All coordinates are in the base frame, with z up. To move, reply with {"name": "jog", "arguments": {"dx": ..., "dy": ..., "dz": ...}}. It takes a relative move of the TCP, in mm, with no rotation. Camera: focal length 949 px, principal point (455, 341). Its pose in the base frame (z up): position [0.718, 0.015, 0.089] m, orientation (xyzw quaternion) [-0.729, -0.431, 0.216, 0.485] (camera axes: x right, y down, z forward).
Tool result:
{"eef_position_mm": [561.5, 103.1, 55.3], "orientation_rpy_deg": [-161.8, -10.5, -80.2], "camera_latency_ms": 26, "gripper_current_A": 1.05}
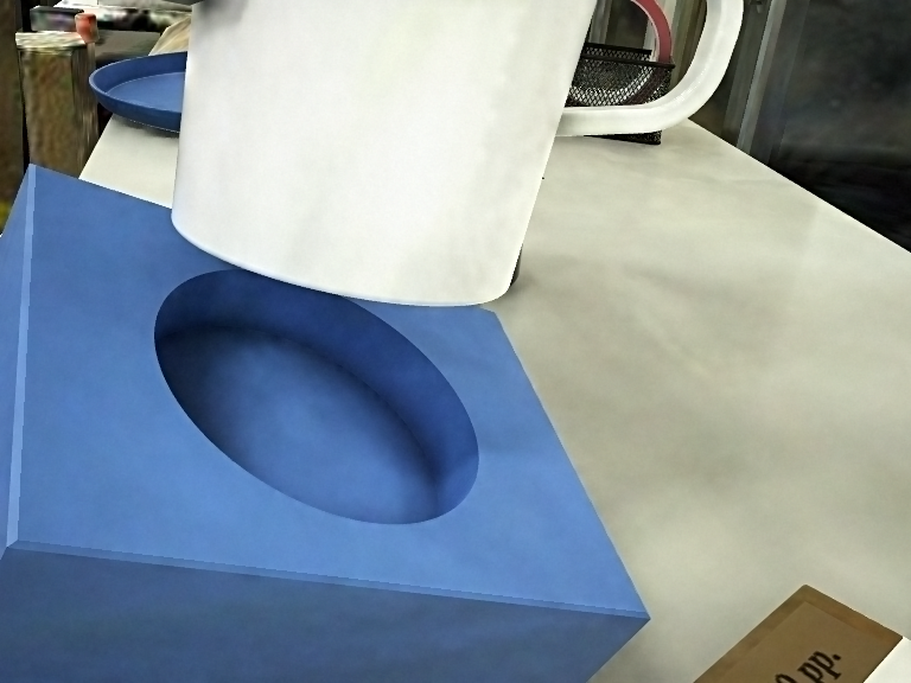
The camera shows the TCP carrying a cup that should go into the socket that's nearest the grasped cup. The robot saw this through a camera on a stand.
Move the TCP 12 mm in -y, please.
{"name": "jog", "arguments": {"dx": 0.0, "dy": -12.0, "dz": 0.0}}

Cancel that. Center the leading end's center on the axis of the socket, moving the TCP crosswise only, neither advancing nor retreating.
{"name": "jog", "arguments": {"dx": 15.1, "dy": 0.0, "dz": -5.1}}
